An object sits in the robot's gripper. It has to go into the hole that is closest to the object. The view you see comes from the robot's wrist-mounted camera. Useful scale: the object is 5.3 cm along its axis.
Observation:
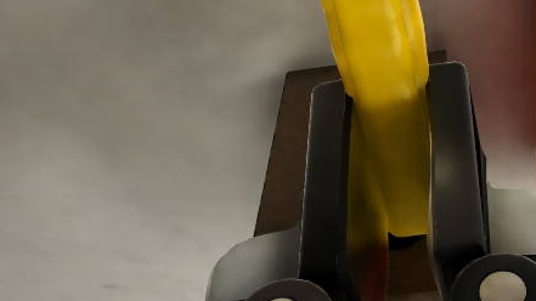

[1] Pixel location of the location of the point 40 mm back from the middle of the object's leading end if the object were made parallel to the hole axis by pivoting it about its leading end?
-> [374, 25]

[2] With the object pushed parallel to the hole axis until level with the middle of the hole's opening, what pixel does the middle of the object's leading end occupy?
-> [422, 236]

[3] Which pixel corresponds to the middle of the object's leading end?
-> [418, 218]

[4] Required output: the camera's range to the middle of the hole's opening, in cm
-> 12.8 cm

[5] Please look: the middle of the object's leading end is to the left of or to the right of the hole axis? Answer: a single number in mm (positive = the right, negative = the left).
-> 5.5

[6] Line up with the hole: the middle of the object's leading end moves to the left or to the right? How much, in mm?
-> Left, 5.5 mm

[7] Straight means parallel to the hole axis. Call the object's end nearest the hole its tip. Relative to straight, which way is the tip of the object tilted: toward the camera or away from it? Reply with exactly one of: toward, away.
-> toward

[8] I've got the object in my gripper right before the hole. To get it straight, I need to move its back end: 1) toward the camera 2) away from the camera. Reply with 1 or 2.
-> 1

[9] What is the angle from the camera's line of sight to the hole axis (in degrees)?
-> 44 deg

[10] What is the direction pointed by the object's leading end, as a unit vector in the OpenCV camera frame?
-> [0.14, 0.76, 0.63]

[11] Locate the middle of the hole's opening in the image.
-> [389, 224]

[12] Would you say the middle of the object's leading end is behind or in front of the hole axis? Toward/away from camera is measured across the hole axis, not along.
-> In front

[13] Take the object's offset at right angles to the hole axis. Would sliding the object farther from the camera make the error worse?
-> No

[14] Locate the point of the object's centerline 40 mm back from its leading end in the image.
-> [372, 14]

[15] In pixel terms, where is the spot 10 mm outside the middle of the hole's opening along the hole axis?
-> [379, 187]
